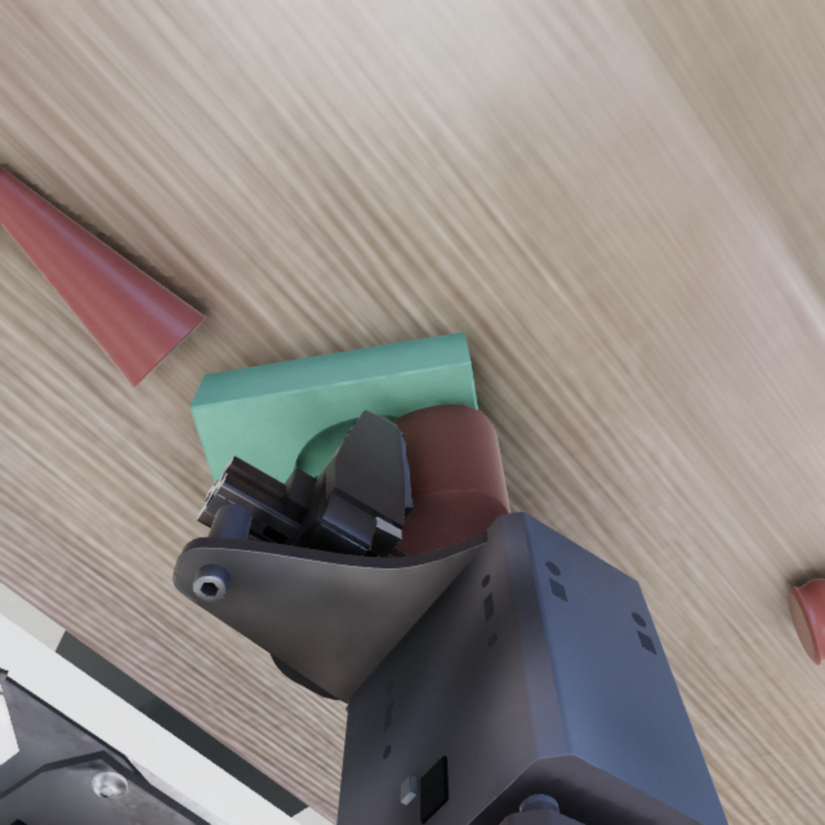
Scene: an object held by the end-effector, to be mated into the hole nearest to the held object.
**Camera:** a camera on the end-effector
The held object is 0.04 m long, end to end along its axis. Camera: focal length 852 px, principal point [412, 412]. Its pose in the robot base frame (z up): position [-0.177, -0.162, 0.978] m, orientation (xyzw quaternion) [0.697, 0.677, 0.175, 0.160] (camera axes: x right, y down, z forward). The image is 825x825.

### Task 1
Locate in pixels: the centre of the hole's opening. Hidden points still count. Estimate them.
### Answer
[362, 483]
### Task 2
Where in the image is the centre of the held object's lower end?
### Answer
[432, 470]
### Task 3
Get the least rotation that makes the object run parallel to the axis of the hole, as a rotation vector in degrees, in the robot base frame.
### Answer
[0, 1, 0]
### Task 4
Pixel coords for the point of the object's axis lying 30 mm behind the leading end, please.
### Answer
[438, 538]
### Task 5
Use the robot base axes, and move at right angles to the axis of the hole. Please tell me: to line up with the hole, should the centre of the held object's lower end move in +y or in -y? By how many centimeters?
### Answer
-y, 1.8 cm
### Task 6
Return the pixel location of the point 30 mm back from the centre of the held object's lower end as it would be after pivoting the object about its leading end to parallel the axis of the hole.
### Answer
[438, 539]
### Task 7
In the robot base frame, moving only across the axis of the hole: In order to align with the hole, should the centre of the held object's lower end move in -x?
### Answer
No
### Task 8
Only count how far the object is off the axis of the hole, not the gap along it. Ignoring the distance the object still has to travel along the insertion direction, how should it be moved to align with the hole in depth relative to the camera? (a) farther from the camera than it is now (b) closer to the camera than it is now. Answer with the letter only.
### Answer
a
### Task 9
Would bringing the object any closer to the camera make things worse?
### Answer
Yes
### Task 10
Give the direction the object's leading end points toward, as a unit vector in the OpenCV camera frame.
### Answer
[-0.02, -0.45, 0.89]
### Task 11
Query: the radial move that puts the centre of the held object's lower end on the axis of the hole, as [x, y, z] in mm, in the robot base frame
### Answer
[4.5, -18.3, 0.0]
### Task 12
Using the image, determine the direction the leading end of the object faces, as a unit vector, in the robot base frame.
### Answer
[0.01, 0.00, -1.00]
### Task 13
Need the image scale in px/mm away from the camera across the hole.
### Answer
3.3
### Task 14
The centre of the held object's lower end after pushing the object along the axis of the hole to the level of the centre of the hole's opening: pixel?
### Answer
[432, 466]
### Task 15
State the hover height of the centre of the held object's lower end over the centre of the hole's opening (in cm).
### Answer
0.2 cm
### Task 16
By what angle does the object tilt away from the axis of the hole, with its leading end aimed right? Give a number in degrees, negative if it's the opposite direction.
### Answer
0
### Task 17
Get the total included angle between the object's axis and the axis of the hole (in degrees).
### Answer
1 degree
